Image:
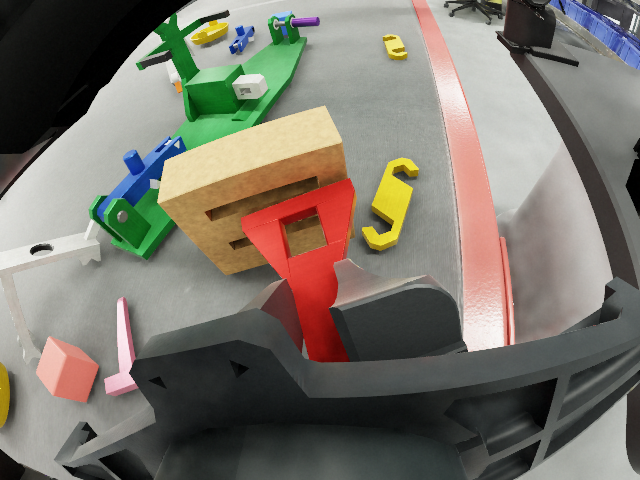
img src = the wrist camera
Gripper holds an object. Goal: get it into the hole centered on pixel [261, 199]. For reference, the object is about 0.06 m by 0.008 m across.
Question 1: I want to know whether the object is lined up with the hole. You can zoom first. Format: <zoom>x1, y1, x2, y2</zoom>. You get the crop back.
<zoom>180, 140, 500, 460</zoom>
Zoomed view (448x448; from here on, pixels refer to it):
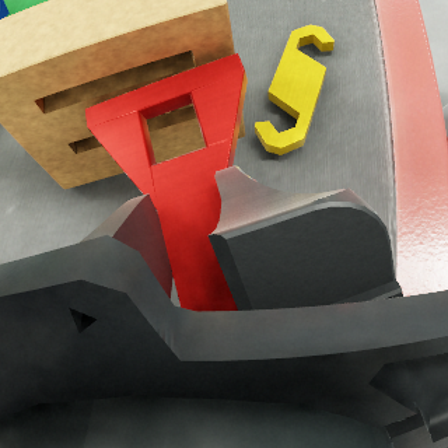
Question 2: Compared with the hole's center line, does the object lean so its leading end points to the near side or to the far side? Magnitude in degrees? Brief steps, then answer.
If it were straight, the object would be seen about 49° from end-on
It's seen about 56° from end-on
Its back end leans 56 - 49 = 7° to the far side, so its leading end points to the near side
Answer: 7° to the near side
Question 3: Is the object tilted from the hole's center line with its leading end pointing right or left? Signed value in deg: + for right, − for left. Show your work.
Leading end at (161, 85)
50 mm back along its center line: (195, 214)
If it were straight, that would be at (192, 208)
The difference has a component of 3.2 px right
At about 3.24 px/mm, that's 3.2 / 3.24 = 1.0 mm
Its back end leans asin(1.0 / 50) = 1° that way, so its leading end points left
Answer: -1
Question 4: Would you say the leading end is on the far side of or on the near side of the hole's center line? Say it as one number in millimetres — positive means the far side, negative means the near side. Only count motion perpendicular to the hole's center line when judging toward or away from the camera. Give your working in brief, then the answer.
Leading end at (161, 85), hole at (113, 82)
Gap along the axis ≈ 3.4 mm
Pushed straight in, it lands at (160, 79)
Its miss has a component of 5.6 px to the far side
Scale that way ≈ 1.83 px/mm
Offset = 5.6 / 1.83 = 3.1 mm
Answer: 3.1
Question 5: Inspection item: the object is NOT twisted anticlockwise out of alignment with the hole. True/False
False
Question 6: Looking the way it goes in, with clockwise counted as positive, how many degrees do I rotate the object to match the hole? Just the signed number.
+6
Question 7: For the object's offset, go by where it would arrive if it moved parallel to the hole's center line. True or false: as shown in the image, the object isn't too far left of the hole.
True
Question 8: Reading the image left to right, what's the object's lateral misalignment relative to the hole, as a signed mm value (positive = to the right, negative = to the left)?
+17.1 mm
